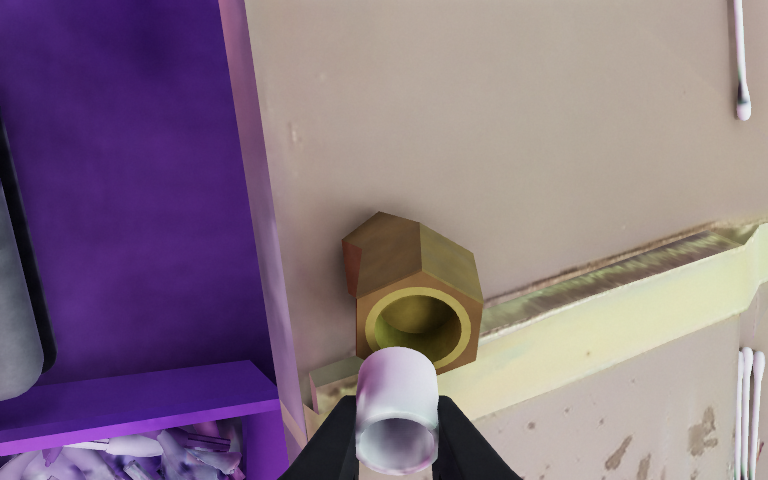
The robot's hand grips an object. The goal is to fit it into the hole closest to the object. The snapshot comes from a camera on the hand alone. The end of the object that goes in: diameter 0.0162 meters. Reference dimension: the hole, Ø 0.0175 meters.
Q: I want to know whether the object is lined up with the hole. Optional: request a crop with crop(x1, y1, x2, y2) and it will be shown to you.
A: crop(280, 230, 530, 480)
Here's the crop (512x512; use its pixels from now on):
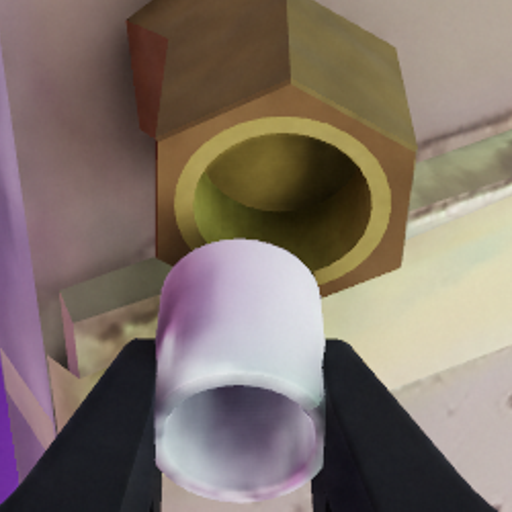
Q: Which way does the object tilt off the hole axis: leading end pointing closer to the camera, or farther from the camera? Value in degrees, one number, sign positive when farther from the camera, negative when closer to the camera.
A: -1
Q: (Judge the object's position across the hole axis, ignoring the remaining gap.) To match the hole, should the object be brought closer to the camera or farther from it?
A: Closer
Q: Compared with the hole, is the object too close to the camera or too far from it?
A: Too far
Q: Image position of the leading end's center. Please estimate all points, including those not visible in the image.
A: (240, 298)
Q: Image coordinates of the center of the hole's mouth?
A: (282, 207)
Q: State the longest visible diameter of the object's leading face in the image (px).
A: 159
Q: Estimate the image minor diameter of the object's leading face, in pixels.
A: 119
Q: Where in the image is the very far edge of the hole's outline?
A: (282, 276)
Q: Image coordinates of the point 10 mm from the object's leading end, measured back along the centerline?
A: (239, 375)
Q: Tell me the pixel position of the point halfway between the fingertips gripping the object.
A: (236, 389)
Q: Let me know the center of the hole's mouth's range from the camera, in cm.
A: 11.5 cm
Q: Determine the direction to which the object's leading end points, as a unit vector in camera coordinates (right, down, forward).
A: [0.03, -0.49, 0.87]
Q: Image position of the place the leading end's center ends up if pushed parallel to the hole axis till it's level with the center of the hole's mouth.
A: (240, 276)
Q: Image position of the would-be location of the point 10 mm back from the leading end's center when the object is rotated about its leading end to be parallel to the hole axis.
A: (239, 373)
